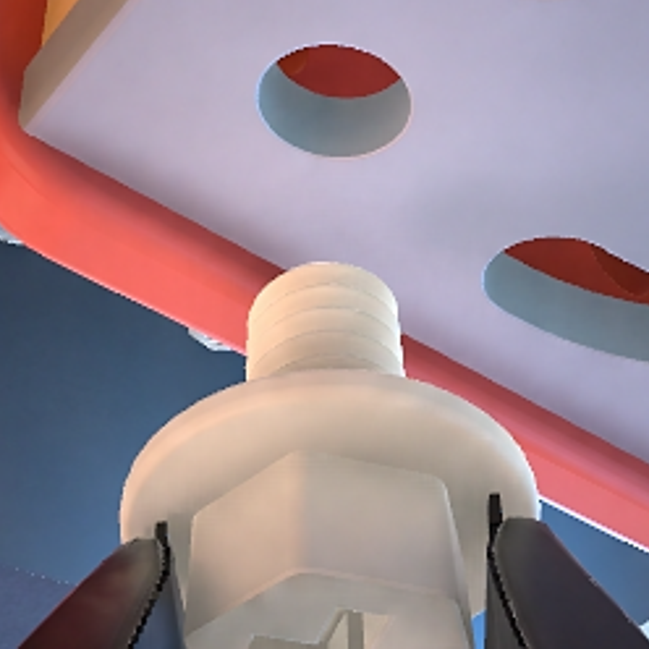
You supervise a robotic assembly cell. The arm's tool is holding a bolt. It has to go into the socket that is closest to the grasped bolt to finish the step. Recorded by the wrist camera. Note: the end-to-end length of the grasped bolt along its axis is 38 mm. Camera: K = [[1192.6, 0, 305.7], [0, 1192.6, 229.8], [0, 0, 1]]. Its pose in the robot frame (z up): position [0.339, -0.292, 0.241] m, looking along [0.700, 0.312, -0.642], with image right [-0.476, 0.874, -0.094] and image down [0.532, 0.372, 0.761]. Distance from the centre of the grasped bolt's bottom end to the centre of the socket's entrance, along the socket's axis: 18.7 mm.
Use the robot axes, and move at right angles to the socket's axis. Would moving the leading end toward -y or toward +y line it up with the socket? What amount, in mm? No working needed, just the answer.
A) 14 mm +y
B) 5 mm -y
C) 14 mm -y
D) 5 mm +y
B
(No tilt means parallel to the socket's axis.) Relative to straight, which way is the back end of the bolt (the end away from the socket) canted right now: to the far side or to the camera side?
Camera side
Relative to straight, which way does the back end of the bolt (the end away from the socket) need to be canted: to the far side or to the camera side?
Far side
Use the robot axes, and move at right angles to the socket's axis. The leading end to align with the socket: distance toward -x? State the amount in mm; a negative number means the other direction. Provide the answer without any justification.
7
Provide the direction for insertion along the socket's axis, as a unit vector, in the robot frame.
[0.00, 0.00, -1.00]
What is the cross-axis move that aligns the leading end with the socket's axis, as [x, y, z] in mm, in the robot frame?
[-7.0, -4.9, 0.0]
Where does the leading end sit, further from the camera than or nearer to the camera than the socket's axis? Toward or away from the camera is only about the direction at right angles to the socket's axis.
Further
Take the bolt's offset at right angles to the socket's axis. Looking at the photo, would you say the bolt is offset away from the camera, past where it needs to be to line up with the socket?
Yes
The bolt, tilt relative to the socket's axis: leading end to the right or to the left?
Left
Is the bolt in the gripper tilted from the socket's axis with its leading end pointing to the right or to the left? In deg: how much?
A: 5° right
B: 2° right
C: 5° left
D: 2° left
C
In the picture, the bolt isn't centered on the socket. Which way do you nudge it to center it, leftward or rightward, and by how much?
Leftward, 1 mm
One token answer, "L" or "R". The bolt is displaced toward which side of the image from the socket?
R
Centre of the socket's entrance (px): (333, 104)
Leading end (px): (326, 304)
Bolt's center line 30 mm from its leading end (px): (336, 565)
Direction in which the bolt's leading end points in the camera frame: [-0.01, -0.62, 0.79]
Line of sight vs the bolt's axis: 42°
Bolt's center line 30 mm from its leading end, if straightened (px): (295, 604)
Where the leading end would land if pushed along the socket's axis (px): (341, 163)
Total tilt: 13°
